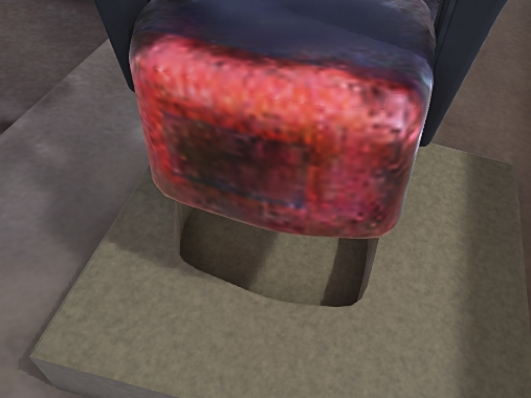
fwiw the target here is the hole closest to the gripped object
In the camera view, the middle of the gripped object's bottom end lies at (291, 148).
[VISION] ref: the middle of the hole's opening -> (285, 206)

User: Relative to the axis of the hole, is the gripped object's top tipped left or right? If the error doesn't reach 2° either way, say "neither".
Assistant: Left
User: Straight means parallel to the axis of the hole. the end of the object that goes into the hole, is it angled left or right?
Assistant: right
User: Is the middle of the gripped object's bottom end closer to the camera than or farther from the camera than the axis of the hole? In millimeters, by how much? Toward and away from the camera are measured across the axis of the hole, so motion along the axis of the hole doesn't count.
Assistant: 5.5 mm closer
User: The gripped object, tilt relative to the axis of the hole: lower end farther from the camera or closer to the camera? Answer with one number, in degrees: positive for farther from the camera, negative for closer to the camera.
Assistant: -9
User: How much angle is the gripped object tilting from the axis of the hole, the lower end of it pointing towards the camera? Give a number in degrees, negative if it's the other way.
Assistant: +9
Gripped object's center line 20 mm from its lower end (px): (294, 80)
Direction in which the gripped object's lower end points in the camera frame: [-0.08, 0.77, 0.63]
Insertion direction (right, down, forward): [-0.16, 0.65, 0.74]
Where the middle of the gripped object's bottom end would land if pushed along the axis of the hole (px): (281, 220)
